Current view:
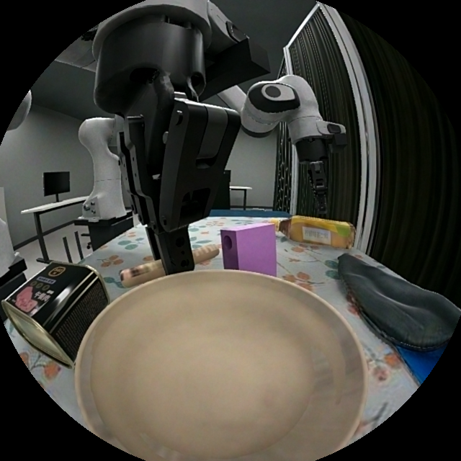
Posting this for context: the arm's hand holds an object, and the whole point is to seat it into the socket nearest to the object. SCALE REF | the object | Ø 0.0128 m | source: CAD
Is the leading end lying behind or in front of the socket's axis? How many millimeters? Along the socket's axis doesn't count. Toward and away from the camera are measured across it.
8 mm behind
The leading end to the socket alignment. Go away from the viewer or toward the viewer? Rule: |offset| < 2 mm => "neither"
Toward
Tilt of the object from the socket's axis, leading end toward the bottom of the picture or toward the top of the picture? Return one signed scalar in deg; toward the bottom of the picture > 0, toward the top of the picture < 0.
-5
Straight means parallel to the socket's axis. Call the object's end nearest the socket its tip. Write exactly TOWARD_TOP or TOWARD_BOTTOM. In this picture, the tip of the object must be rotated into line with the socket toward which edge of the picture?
TOWARD_BOTTOM
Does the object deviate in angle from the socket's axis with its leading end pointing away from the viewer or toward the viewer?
Away
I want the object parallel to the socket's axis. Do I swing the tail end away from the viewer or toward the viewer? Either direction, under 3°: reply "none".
Away
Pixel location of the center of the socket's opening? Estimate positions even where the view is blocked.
[227, 242]
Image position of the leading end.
[216, 249]
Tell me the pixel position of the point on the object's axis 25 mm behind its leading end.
[193, 257]
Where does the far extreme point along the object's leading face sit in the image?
[212, 250]
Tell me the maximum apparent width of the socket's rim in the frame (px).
15
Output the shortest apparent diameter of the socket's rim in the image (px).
8
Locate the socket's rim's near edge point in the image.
[231, 241]
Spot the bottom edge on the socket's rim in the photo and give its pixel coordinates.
[229, 249]
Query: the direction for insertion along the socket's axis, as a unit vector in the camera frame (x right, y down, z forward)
[0.81, -0.14, 0.57]
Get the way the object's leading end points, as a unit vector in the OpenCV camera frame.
[0.70, -0.19, 0.69]
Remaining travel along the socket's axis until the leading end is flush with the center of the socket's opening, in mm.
9 mm
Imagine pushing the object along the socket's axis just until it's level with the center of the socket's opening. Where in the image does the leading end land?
[224, 247]
